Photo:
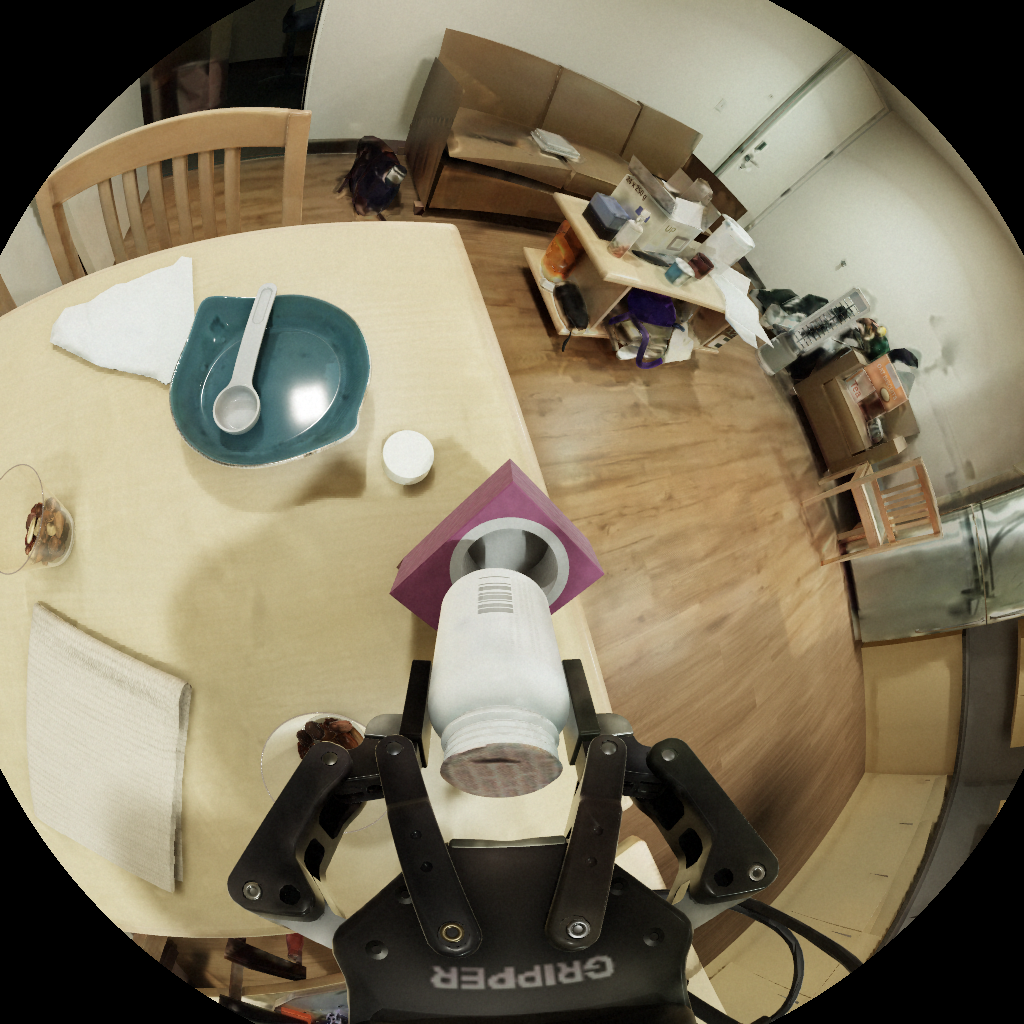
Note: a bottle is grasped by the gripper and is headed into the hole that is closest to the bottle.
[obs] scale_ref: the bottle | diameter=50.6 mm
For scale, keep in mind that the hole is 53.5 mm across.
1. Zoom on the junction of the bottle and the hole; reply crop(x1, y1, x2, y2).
crop(280, 400, 700, 820)
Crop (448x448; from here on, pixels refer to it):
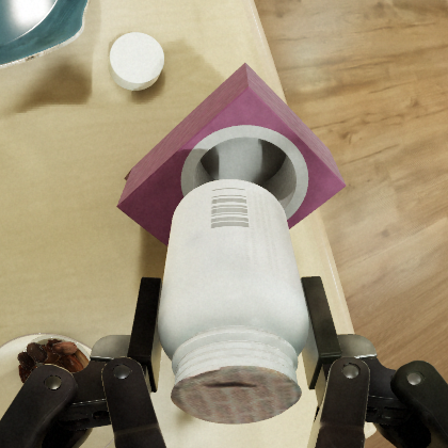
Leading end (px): (229, 224)
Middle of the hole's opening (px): (244, 184)
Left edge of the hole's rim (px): (193, 185)
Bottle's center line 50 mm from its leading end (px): (232, 309)
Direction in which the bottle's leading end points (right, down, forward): [-0.06, -0.39, 0.92]
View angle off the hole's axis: 31°
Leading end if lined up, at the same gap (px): (247, 224)
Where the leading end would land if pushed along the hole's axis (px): (229, 184)
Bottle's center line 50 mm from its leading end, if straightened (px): (230, 308)
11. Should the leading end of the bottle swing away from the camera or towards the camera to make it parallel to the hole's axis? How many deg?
0°
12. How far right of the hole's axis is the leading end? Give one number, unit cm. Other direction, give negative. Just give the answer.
-0.81
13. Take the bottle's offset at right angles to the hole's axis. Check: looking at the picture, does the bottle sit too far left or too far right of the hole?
Too far left
